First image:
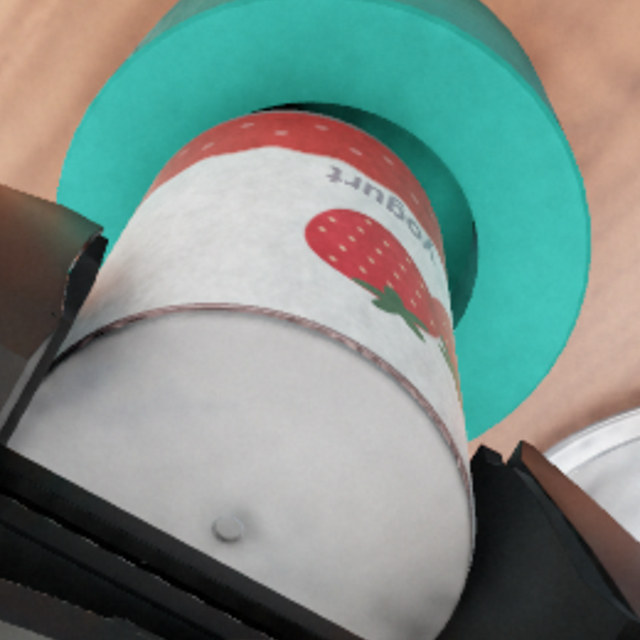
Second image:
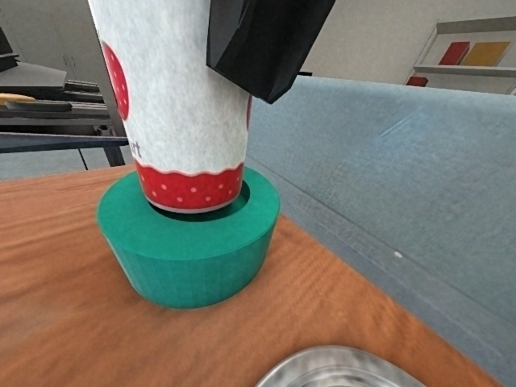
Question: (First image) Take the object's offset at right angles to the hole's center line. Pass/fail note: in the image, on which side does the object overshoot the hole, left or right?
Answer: Left
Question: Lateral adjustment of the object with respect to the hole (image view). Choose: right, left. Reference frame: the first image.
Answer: Right
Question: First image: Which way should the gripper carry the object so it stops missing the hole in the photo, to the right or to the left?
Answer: It should carry it to the right.
